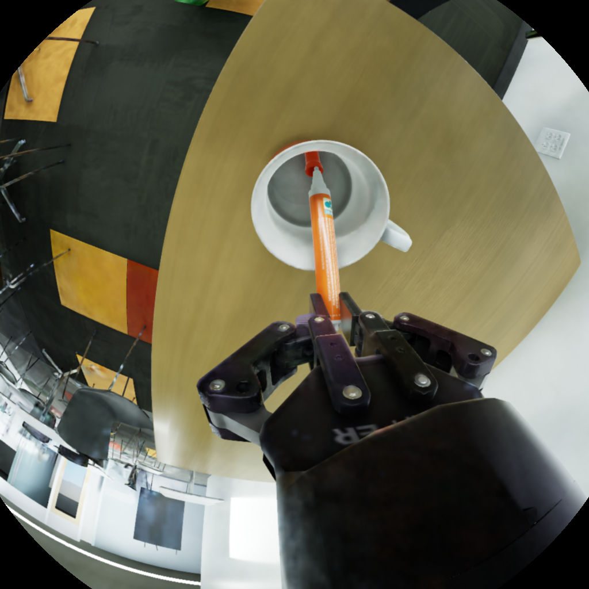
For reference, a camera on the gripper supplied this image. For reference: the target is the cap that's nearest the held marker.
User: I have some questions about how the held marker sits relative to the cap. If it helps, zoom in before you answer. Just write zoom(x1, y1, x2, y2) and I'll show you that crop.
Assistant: zoom(270, 130, 370, 230)
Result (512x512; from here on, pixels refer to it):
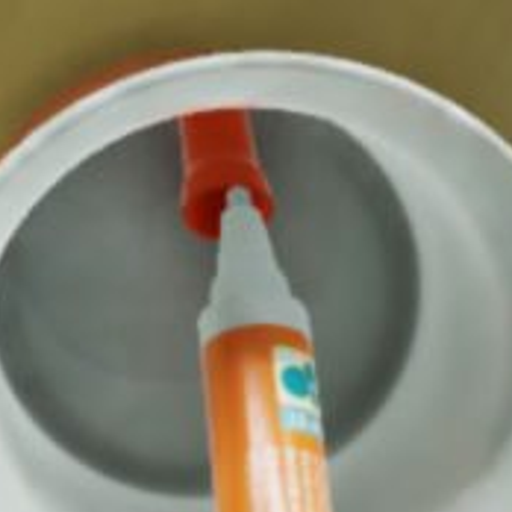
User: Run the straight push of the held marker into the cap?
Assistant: Not yet. Tilt the held marker's back end 6° toward the viewer, pivoting on its leading end. Shift the held marker 2.1 mm to the left and 8.7 mm away from the viewer. Then slide it straight in.
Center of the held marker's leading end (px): (237, 190)
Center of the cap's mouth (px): (228, 212)
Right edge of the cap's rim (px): (266, 207)
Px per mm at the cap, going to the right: 6.0
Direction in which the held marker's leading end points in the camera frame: [-0.06, -0.99, 0.12]
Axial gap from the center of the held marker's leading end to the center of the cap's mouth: 3.2 mm
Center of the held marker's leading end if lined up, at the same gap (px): (230, 226)
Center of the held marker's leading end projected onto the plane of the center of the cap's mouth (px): (235, 176)
